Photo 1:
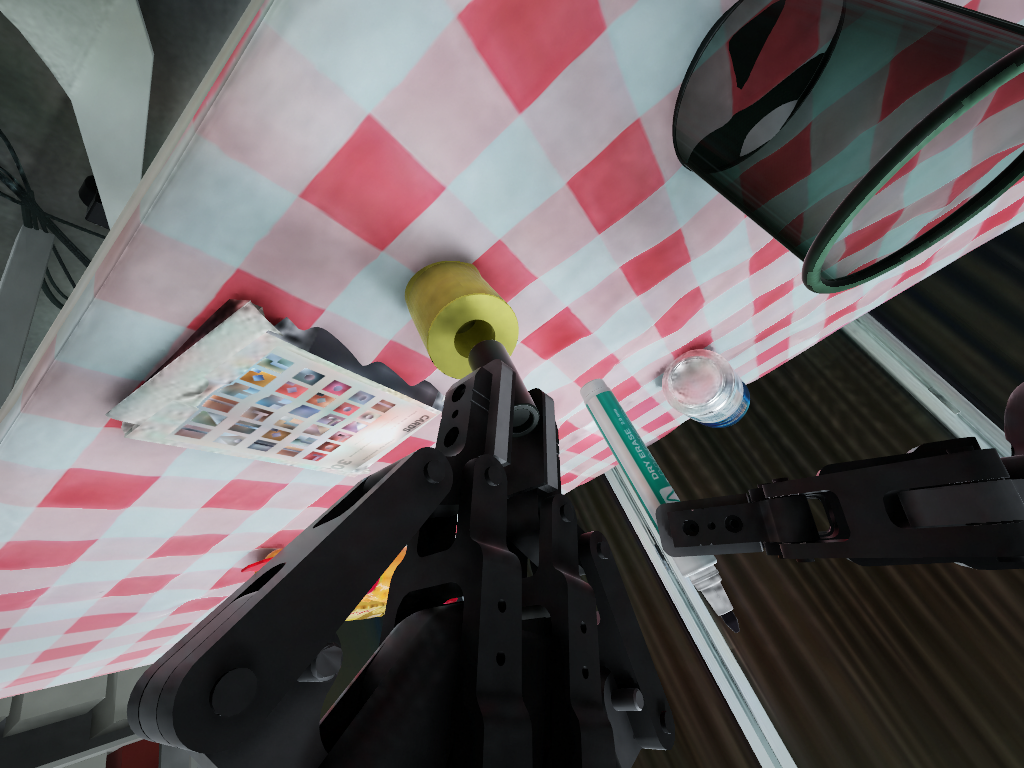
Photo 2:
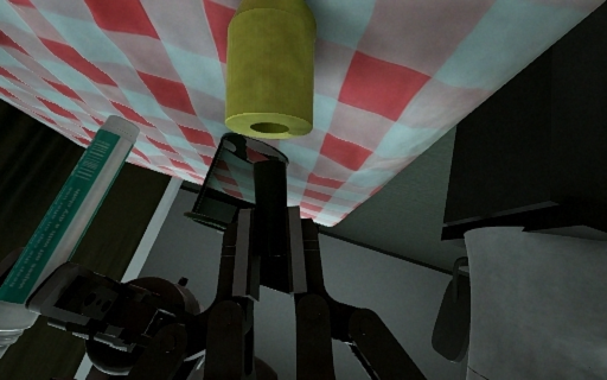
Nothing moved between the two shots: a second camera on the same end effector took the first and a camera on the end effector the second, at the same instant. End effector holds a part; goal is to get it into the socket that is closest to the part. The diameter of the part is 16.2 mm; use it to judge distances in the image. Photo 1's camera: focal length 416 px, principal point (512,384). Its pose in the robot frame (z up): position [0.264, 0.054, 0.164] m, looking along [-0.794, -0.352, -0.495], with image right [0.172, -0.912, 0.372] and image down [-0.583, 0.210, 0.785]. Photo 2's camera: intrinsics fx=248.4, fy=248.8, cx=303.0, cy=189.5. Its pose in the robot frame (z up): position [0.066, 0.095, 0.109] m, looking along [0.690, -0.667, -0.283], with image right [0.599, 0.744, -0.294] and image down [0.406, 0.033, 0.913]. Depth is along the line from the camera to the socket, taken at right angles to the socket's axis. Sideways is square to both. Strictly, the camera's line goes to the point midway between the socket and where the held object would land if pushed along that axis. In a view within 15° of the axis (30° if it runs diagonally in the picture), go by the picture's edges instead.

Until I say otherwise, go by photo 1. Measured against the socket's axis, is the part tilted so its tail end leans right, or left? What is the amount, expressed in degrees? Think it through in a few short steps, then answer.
Leading end at (487,357)
30 mm back along its center line: (508,398)
If it were straight, that would be at (515,397)
The difference has a component of 6.4 px left
At about 2.85 px/mm, that's 6.4 / 2.85 = 2.2 mm
Its tail end leans asin(2.2 / 30) = 4° that way, so its leading end points right
=> left, 4°
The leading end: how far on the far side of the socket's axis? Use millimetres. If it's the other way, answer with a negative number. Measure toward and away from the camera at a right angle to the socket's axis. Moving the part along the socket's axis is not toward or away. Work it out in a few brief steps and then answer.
Photo 1: leading end at (487,357), socket at (475,339)
Photo 2: leading end at (269,163), socket at (269,128)
Let g be the gap along the axis, d the offset away from photo 1's camera, and s the offset to the right in photo 1
s ≈ 0.1 mm
In photo 1 it looks 8.7 mm out along the axis: 0.53 g + 0.85 d = 8.7
In photo 2 it looks 16.6 mm out along the axis: 0.96 g - 0.05 d + 0.26 s = 16.6
Solving: g = 17.2 mm, d = -0.5 mm
=> -0.5
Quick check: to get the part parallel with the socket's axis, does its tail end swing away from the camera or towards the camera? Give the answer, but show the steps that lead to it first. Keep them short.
Leading end at (487,357)
30 mm back along its center line: (508,398)
If it were straight, that would be at (515,397)
The difference has a component of 3.4 px towards the camera
At about 2.14 px/mm, that's 3.4 / 2.14 = 1.6 mm
Its tail end leans asin(1.6 / 30) = 3° that way, so its leading end points away from the camera
=> away
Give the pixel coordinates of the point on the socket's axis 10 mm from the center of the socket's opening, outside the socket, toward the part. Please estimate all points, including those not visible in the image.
(482,350)
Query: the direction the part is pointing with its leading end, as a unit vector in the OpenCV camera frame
[-0.29, -0.53, 0.80]
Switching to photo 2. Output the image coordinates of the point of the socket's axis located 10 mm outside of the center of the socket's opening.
(269,148)
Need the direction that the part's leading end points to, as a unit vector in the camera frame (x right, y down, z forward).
[-0.05, -0.99, 0.09]
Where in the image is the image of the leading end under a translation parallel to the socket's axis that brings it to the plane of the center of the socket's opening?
(270,128)
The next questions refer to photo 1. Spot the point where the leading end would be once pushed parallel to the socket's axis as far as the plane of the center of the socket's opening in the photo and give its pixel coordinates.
(474,338)
